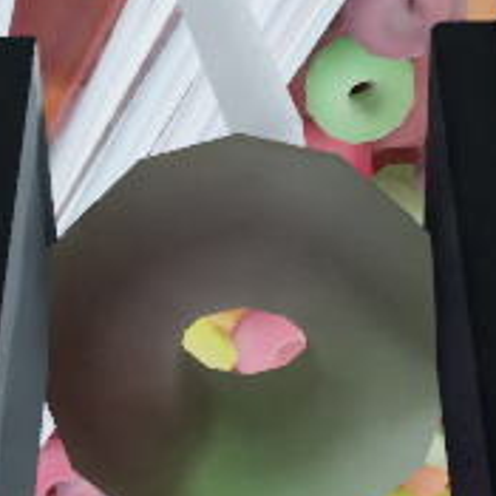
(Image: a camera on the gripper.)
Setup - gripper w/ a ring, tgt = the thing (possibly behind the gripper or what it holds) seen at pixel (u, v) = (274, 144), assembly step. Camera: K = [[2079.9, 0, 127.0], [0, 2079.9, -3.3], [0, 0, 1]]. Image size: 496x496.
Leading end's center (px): (244, 296)
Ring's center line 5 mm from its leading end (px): (244, 357)
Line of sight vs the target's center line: 36.6 deg
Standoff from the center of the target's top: 5 mm
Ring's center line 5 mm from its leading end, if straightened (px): (271, 368)
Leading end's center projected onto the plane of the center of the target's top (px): (221, 235)
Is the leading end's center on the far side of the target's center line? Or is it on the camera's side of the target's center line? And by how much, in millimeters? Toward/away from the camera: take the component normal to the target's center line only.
Far side, 4 mm
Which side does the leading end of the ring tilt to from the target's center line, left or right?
Right
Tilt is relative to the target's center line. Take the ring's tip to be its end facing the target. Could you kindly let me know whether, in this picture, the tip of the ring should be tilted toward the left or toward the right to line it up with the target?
The tip should be tilted toward the left.
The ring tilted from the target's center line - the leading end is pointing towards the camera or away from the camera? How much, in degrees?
Away, 12.0 deg
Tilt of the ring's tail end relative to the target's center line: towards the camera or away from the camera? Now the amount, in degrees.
Towards, 12.0 deg
